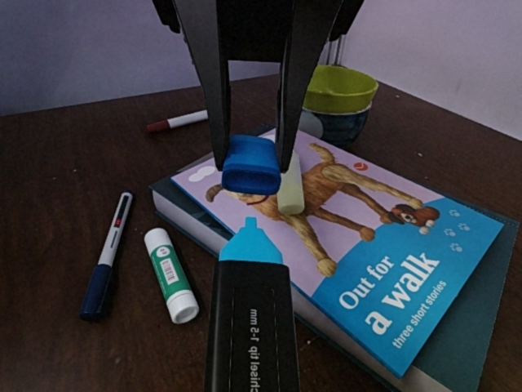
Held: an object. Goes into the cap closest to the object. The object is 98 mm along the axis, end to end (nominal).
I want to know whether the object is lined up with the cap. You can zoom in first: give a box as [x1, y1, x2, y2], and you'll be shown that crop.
[160, 140, 330, 310]
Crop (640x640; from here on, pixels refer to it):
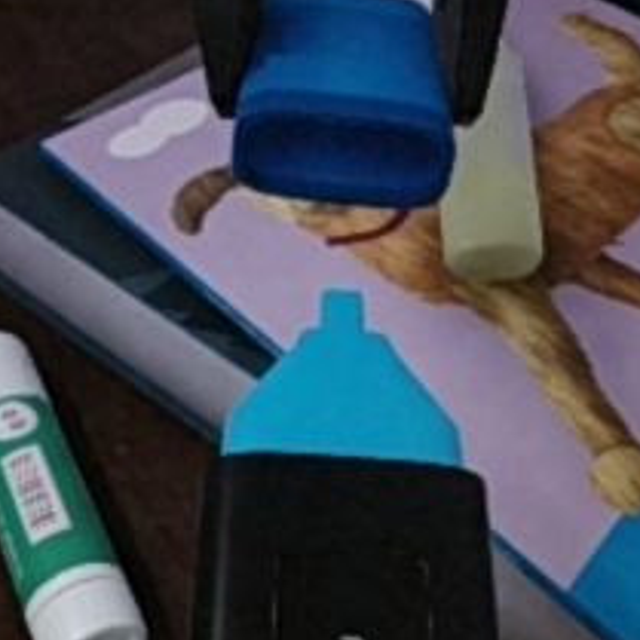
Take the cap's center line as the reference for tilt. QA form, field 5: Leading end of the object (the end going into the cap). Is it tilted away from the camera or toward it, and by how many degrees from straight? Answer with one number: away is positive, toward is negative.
-6°
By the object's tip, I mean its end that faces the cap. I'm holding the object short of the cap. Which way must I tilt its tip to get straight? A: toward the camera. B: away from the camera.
B
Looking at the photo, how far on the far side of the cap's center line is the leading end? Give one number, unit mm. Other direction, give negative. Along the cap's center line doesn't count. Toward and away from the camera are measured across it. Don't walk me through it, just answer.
4.4
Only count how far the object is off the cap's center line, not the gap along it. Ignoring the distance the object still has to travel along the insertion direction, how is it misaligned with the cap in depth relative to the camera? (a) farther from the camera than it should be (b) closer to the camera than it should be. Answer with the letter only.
a
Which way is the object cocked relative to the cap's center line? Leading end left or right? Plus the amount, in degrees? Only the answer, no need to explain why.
0 degrees
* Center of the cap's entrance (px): (343, 161)
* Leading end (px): (341, 290)
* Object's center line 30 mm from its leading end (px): (342, 537)
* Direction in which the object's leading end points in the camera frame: [-0.03, -0.72, 0.69]
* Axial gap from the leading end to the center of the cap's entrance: 17.6 mm
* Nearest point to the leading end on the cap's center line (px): (342, 261)
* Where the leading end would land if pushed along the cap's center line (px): (342, 190)
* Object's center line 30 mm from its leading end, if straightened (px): (339, 520)
